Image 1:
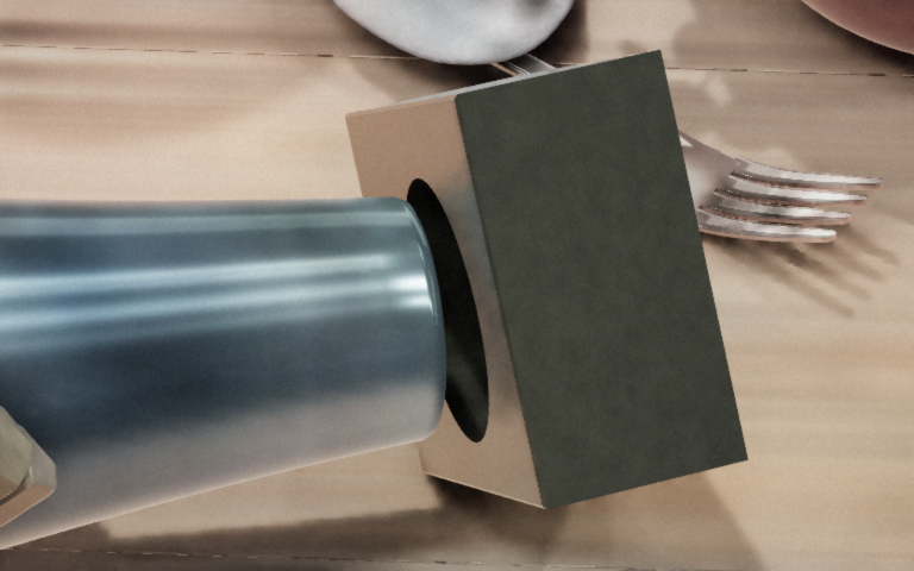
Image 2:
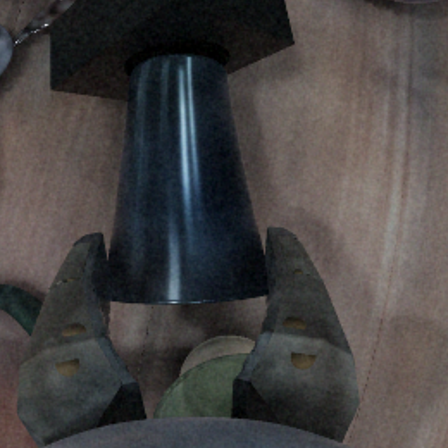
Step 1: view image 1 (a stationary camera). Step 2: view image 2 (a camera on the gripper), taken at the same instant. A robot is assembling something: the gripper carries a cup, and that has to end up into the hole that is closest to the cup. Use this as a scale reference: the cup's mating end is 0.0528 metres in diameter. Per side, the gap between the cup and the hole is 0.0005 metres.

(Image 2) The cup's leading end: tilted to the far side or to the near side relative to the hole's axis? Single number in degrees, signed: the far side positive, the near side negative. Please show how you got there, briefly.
If it were straight, the cup would be seen about 69° from end-on
It's seen about 65° from end-on
Its back end leans 69 - 65 = 4° to the near side, so its leading end points to the far side
=> +4
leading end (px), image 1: (420, 317)
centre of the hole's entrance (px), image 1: (446, 310)
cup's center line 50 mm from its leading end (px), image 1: (169, 347)
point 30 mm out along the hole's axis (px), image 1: (300, 344)
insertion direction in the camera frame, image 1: [0.95, -0.22, 0.22]
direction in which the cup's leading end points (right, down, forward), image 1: [0.97, -0.11, 0.21]
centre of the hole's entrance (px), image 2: (177, 64)
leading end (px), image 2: (178, 73)
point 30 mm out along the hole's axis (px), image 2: (184, 121)
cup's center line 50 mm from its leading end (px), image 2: (181, 172)
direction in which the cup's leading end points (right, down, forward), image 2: [-0.05, -0.95, 0.32]
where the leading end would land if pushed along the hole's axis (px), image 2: (177, 63)
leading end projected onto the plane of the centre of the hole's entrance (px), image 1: (446, 311)

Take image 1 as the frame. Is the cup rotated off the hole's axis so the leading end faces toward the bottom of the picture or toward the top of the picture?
down

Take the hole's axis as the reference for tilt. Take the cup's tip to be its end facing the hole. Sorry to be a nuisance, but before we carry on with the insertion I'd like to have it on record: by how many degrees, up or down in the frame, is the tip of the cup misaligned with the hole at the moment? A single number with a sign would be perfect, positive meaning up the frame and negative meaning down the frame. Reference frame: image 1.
-6°
